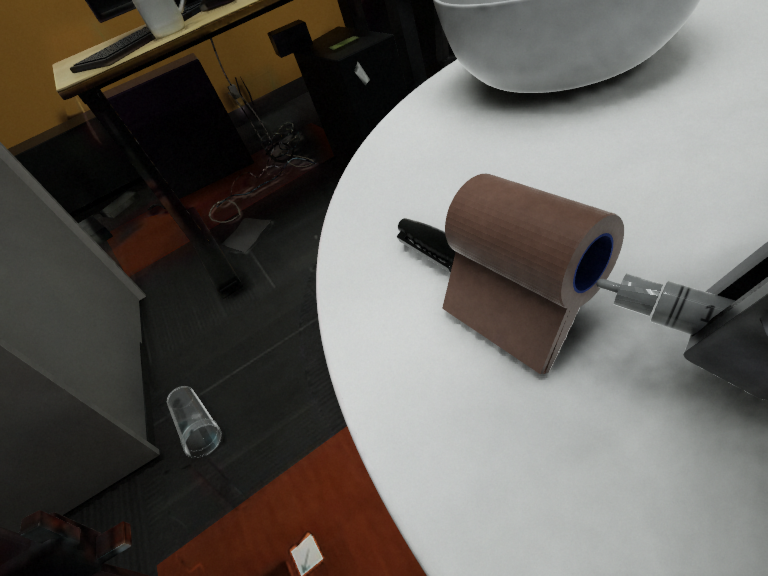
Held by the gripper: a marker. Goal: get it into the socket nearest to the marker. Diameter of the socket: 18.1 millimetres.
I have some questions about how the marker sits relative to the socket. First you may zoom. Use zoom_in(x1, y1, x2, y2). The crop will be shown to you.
zoom_in(510, 180, 720, 390)
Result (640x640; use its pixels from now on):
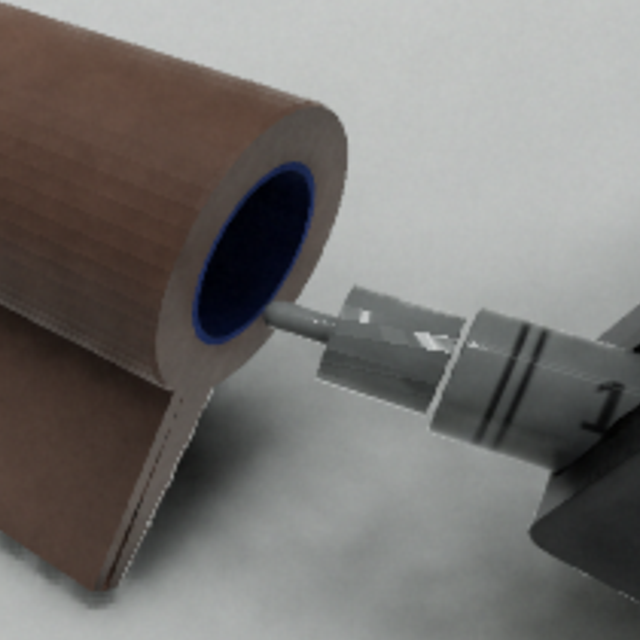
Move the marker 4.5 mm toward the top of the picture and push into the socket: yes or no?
No. Tilt the marker's rear end 7 deg toward the bottom of the picture and 14 deg toward the viewer, pivoting on its leading end. Then make that move, and push it straight in.
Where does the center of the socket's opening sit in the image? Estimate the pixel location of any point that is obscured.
[254, 255]
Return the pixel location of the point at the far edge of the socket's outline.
[287, 270]
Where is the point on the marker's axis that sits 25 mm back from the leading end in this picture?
[559, 402]
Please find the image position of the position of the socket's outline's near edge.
[219, 239]
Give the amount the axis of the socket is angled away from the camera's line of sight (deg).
68 deg
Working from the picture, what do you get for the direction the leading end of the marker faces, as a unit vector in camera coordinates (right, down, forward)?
[-0.79, -0.34, 0.52]
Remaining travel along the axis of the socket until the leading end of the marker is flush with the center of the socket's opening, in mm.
3.9 mm
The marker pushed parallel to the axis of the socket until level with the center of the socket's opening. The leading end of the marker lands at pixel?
[226, 293]
